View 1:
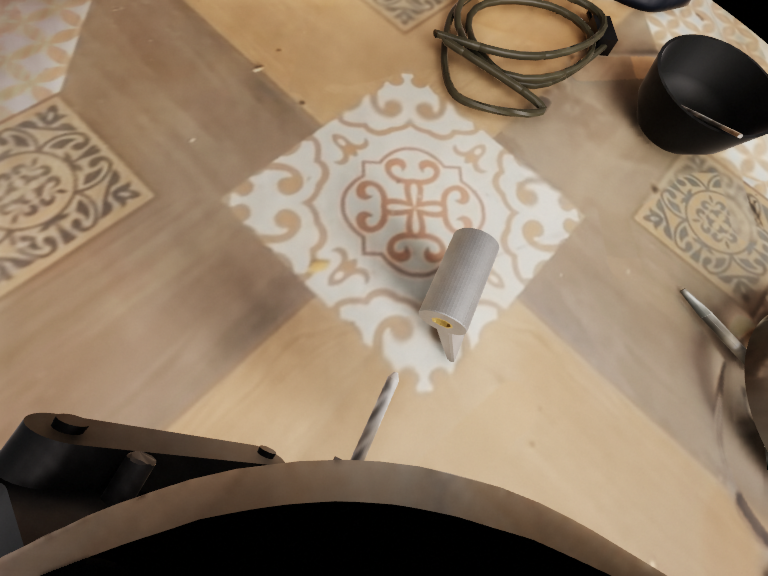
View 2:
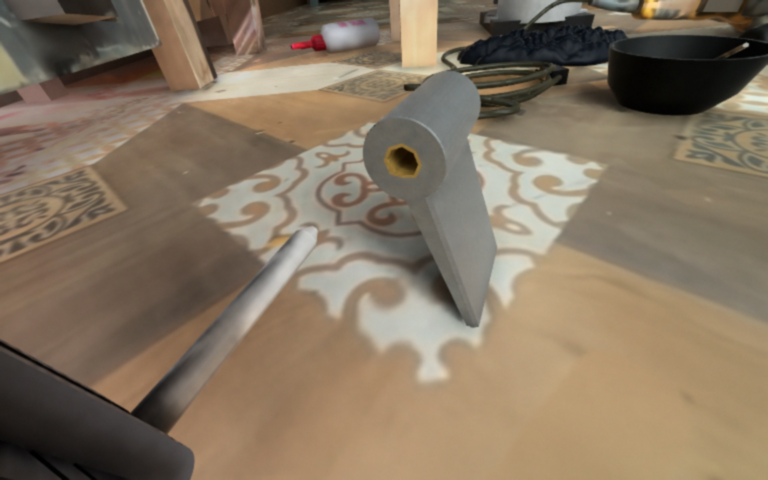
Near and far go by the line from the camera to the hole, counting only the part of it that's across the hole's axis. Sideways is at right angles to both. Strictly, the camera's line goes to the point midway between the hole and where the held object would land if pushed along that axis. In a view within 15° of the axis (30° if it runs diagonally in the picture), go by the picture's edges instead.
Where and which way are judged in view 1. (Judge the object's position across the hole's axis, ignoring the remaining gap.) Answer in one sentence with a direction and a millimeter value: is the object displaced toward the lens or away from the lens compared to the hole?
It is displaced 2 mm away from the lens.
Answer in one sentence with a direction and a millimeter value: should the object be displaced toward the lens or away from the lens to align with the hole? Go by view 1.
It should be displaced 2 mm toward the lens.
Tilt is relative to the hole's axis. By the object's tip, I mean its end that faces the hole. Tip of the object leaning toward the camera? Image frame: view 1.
Yes
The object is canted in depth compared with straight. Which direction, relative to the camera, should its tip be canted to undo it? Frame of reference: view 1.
Away from the camera
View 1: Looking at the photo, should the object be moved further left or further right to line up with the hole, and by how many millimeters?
Further right, 10 mm
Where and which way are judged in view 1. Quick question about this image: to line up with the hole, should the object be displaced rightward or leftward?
It should be displaced rightward.
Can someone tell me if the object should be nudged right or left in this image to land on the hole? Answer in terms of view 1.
It should be nudged right.
